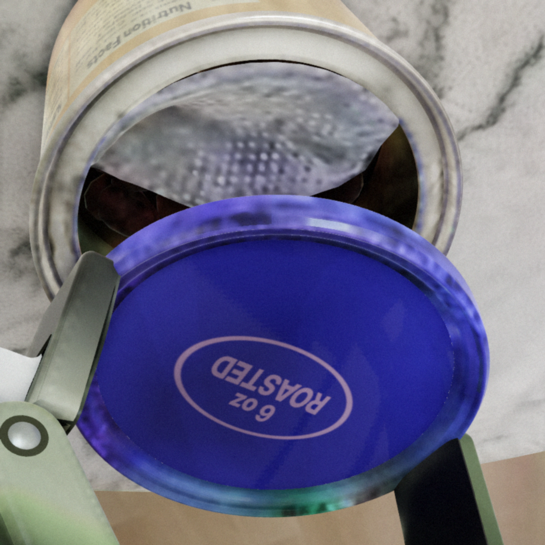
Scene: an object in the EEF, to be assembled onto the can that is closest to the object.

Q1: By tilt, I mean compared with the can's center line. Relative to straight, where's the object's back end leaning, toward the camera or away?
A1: It's leaning toward the camera.
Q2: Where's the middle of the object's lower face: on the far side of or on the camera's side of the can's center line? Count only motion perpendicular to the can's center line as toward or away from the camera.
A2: Far side
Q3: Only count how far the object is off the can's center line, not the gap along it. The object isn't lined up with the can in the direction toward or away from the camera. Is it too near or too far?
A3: Too far
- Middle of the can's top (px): (261, 240)
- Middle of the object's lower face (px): (277, 372)
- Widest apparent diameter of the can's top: 441 px
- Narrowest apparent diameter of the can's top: 367 px
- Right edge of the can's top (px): (465, 173)
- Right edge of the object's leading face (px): (483, 333)
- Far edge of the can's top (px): (305, 380)
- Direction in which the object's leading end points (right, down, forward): [-0.04, -0.64, 0.77]
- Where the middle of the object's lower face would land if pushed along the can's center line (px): (266, 338)
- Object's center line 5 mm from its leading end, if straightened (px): (282, 389)
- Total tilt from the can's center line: 12°
